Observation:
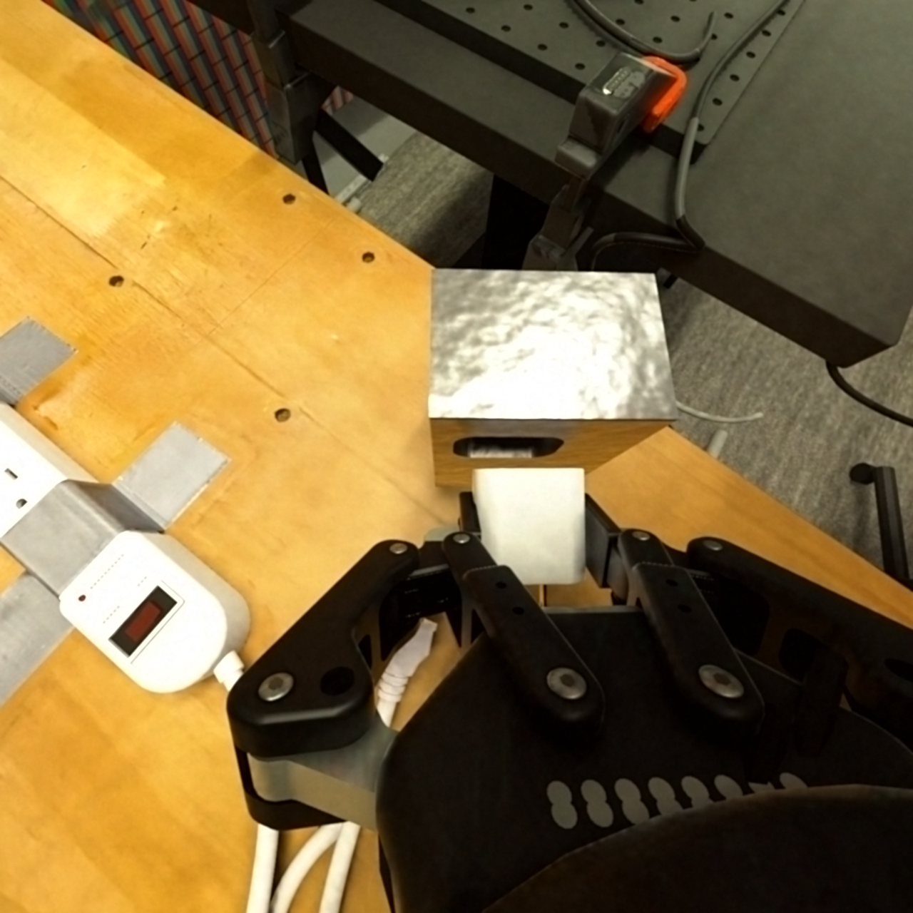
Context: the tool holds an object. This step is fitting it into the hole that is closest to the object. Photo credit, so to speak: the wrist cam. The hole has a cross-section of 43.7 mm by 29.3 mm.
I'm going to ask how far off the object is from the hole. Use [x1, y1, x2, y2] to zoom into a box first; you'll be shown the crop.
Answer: [360, 380, 620, 640]
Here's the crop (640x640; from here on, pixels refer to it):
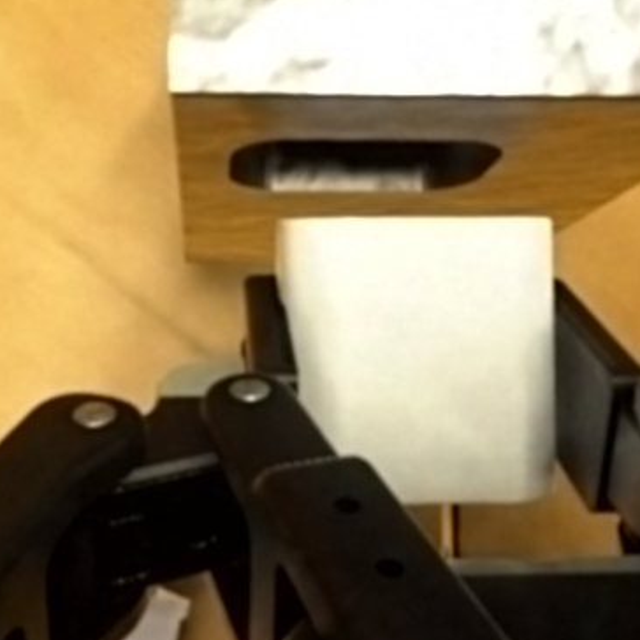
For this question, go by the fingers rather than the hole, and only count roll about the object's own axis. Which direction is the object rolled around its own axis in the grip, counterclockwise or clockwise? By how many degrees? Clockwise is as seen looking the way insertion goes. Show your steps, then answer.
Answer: Across its leading end, its midline runs from x=277, y=219 to x=537, y=218
Square in the fingers, that would run from x=277, y=219 to x=536, y=218
So it's rolled about 1° counterclockwise
Final answer: counterclockwise, 1°
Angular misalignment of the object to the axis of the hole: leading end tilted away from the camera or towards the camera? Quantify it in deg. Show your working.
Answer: If it were straight, the object would be seen about 77° from end-on
It's seen about 90° from end-on
Its rear end leans 90 - 77 = 13° away from the camera, so its leading end points towards the camera
Final answer: towards, 13°
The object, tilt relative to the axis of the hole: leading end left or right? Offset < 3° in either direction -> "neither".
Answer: neither
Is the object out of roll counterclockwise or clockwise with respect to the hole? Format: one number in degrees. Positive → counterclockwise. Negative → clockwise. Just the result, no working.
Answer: 2
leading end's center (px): x=407, y=218
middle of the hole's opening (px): x=360, y=167
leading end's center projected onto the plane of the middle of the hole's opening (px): x=404, y=164
